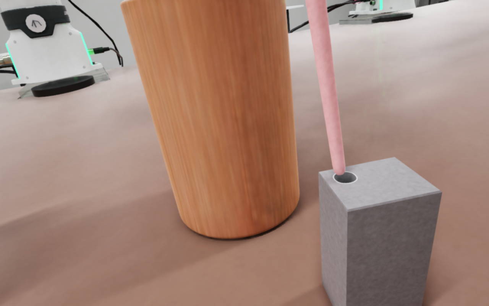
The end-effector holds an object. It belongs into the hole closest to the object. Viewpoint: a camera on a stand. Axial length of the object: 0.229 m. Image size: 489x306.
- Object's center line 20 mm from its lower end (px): (332, 120)
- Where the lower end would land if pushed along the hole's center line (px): (340, 176)

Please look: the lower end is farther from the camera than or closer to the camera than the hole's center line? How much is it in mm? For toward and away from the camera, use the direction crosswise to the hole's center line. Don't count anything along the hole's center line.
0 mm
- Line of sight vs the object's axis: 63°

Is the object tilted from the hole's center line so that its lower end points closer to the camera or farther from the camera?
Closer
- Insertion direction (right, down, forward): [0.14, 0.89, 0.44]
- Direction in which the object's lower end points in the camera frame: [0.23, 0.91, 0.34]
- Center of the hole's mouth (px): (345, 177)

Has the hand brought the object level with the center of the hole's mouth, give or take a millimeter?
Yes

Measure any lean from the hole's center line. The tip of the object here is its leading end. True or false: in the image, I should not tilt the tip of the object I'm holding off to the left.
False

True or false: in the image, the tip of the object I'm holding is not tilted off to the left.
True
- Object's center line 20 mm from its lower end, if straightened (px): (340, 121)
